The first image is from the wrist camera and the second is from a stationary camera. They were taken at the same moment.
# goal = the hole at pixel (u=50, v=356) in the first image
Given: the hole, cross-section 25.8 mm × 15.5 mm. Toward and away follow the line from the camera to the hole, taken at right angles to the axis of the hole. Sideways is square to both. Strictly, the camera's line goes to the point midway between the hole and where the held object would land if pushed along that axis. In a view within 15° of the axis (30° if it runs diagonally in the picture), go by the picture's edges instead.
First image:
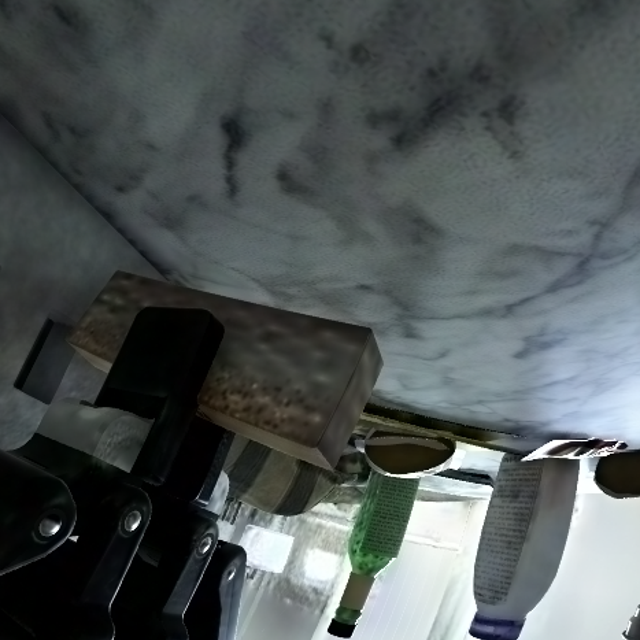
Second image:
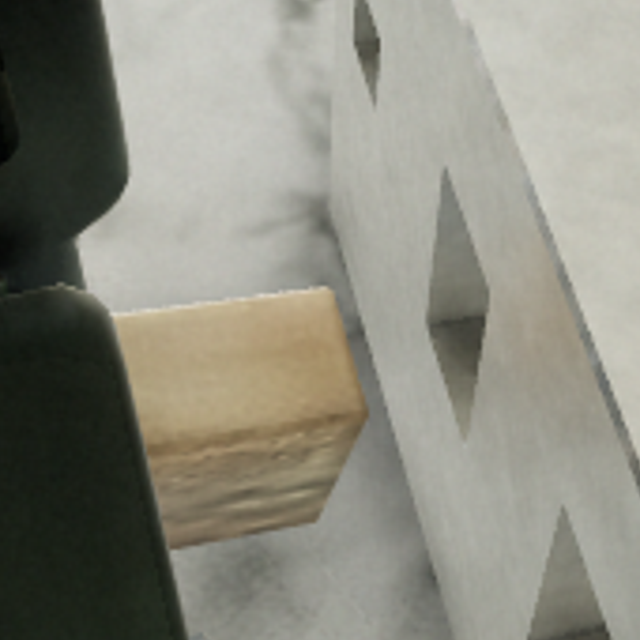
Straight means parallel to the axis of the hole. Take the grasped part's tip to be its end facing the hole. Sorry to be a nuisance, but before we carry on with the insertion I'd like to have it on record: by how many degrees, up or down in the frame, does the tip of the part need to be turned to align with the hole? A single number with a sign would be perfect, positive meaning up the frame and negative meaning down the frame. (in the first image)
-7°

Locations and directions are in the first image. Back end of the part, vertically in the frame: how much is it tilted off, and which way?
7°, down

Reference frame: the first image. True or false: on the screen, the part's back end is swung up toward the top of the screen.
False

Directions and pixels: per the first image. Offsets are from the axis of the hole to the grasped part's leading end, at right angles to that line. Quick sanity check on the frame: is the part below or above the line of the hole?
Above

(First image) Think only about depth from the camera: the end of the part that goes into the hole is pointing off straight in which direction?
Away from the camera

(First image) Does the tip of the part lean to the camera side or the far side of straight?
It leans to the far side, by 6°.

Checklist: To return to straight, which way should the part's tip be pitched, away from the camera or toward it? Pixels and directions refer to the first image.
The tip should be pitched 6° toward the camera.

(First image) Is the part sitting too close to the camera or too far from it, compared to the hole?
Too far

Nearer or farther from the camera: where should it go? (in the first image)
nearer

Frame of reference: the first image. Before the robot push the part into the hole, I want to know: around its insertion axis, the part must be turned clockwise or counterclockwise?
Counterclockwise
